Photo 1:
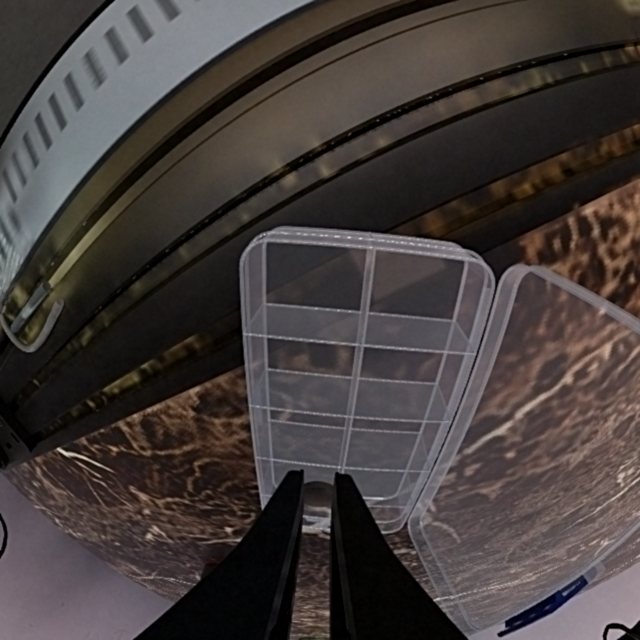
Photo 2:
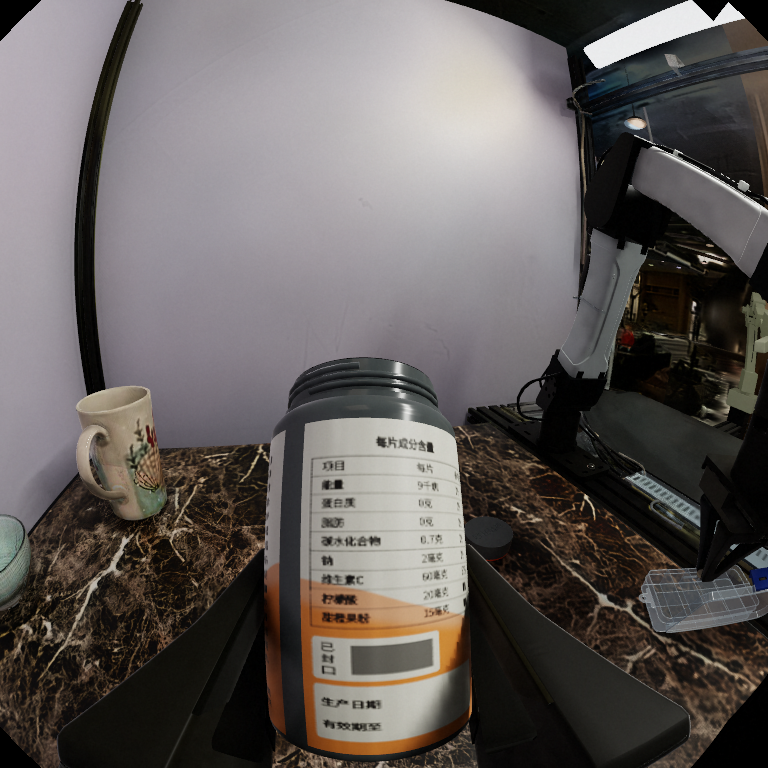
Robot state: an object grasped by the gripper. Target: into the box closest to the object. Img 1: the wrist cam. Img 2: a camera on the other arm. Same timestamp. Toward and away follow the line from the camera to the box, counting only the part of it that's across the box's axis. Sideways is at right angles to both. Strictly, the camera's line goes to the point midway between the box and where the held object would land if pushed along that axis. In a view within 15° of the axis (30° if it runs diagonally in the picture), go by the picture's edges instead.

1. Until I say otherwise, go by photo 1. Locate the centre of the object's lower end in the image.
(318, 488)
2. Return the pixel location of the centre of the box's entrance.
(299, 439)
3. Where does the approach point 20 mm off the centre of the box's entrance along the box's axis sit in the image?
(289, 490)
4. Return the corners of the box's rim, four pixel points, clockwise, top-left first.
(251, 406), (350, 417), (342, 467), (256, 456)
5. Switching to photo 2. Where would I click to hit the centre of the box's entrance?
(701, 578)
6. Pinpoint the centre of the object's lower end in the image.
(701, 575)
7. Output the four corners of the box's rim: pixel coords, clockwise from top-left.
(687, 568), (705, 567), (715, 587), (697, 589)
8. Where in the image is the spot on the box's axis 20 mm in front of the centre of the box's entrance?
(710, 562)
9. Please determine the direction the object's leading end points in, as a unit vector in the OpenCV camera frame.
[-0.01, 0.95, 0.30]
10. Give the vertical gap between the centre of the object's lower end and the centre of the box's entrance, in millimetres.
10.9 mm
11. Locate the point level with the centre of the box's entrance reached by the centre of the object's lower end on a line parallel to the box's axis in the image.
(696, 584)
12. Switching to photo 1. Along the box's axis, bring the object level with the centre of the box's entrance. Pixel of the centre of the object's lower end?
(321, 463)
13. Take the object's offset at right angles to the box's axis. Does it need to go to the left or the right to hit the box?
left
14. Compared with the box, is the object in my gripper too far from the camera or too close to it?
It's too far from the camera.
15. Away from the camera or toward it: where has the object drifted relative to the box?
Away from it
